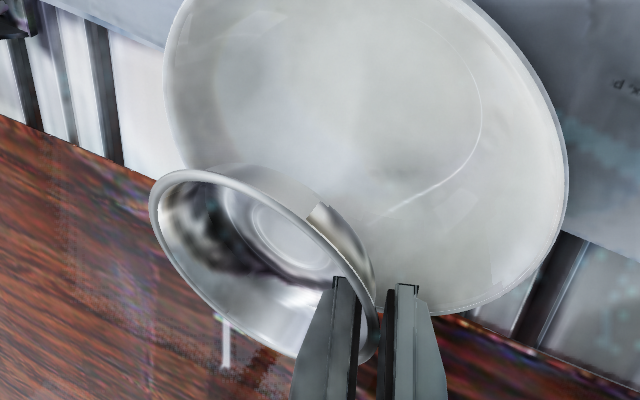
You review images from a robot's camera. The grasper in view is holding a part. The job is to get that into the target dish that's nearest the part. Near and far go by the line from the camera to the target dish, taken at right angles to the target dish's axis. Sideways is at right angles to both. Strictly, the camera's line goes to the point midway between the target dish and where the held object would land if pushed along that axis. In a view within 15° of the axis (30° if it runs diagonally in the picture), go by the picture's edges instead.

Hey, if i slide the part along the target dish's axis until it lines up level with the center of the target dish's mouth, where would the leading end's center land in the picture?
[305, 217]

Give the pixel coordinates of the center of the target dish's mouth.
[340, 157]

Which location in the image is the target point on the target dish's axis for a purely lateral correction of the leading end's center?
[326, 174]

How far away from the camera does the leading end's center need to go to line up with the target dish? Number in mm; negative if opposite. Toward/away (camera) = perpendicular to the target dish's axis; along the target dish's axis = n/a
-23.9

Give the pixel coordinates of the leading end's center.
[291, 234]

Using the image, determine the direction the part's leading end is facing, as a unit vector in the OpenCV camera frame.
[0.52, -0.65, 0.56]

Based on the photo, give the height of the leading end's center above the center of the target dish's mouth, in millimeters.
7.2

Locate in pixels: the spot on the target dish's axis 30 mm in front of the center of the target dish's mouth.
[274, 235]

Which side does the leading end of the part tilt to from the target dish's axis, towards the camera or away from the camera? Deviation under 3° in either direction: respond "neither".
Towards

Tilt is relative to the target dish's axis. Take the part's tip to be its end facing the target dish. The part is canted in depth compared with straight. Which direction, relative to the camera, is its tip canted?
Toward the camera

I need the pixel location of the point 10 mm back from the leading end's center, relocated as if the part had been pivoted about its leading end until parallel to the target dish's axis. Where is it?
[271, 259]

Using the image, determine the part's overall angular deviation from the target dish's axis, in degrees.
9
